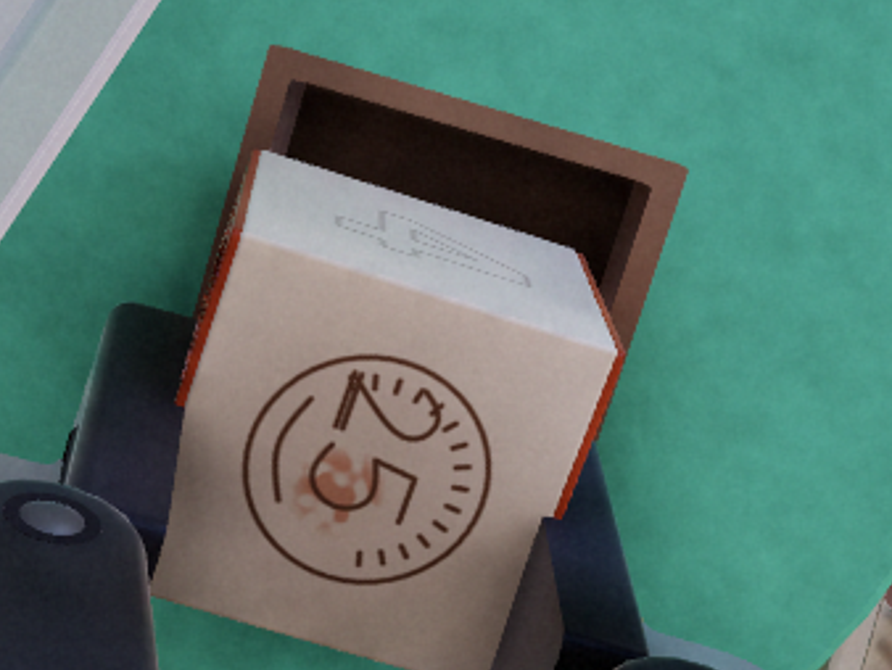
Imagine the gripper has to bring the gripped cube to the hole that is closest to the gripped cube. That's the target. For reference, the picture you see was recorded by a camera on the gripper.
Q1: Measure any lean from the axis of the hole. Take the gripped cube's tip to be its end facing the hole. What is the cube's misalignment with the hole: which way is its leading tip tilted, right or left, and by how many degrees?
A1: Left, 6 degrees
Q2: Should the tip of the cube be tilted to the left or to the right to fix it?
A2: The tip should be tilted to the right.
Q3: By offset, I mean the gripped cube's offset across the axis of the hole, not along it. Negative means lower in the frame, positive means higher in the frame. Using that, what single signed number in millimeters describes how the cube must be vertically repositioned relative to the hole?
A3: +4.0 mm
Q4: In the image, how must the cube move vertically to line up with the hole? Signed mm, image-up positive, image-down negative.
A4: +4.0 mm
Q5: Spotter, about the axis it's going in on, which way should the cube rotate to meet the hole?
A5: Counterclockwise
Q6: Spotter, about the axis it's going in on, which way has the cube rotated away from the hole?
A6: Clockwise
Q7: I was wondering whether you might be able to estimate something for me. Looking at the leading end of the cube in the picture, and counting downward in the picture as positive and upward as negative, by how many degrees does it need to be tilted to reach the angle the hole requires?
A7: +5°
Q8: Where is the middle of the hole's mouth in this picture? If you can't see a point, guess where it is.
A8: (418, 302)
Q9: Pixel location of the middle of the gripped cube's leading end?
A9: (365, 352)
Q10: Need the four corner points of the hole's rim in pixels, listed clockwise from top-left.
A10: (287, 76), (652, 185), (544, 518), (194, 414)
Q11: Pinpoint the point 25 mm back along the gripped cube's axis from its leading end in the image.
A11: (371, 452)
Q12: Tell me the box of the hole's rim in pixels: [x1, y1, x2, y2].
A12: [194, 76, 652, 518]
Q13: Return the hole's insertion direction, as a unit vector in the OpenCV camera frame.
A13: [0.07, -0.23, 0.97]
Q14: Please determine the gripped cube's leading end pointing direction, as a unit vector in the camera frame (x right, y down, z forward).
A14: [-0.03, -0.30, 0.95]
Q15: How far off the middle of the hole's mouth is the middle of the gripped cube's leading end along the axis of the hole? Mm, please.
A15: Can't tell exactly when looking along the axis: roughly 0 to 10 mm. A side view would help.
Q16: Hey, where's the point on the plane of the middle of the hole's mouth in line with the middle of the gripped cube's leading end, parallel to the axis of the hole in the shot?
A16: (367, 345)
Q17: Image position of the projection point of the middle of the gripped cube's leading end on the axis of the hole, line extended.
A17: (417, 307)
